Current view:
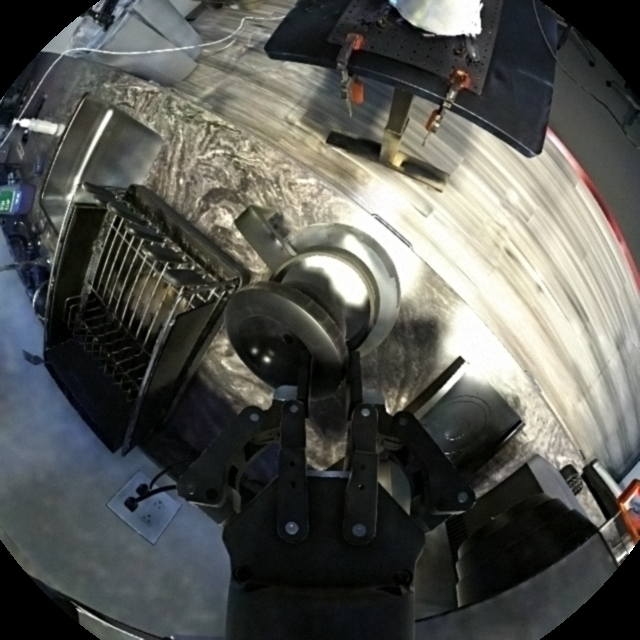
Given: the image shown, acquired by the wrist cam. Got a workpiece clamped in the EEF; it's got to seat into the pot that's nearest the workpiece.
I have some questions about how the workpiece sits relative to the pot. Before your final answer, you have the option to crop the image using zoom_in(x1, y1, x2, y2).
zoom_in(200, 170, 390, 360)
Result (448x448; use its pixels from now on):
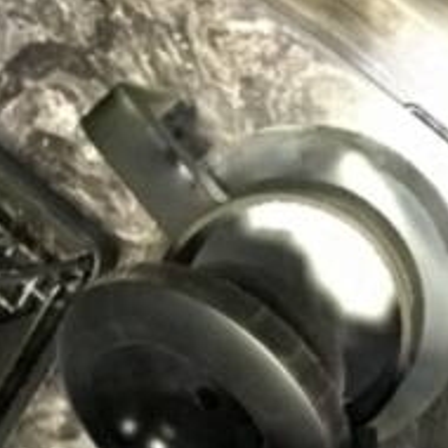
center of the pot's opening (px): (275, 329)
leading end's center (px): (251, 350)
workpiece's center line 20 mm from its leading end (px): (218, 387)
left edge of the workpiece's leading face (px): (168, 329)
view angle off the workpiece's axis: 46.8 deg
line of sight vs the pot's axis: 15.7 deg
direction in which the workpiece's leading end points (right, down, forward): [0.45, -0.55, 0.71]

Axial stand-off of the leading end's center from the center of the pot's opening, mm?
Can't tell exactly at this size: about 21 to 45 mm. A closer look would settle it.
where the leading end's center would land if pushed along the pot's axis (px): (270, 328)

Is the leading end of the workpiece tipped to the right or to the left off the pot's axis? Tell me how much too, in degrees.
right, 18.4 deg

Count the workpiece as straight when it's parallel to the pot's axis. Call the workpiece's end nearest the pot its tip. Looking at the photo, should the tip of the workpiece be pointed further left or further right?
It should be pointed further left.

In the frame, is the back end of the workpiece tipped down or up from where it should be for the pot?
down

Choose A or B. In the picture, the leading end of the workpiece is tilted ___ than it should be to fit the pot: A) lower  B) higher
B

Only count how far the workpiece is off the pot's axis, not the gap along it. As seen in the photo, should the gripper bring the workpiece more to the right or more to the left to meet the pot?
It should bring it more to the right.

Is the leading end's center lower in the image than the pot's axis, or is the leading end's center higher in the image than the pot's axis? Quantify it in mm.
0 mm

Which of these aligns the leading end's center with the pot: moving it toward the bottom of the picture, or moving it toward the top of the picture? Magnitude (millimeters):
0 mm
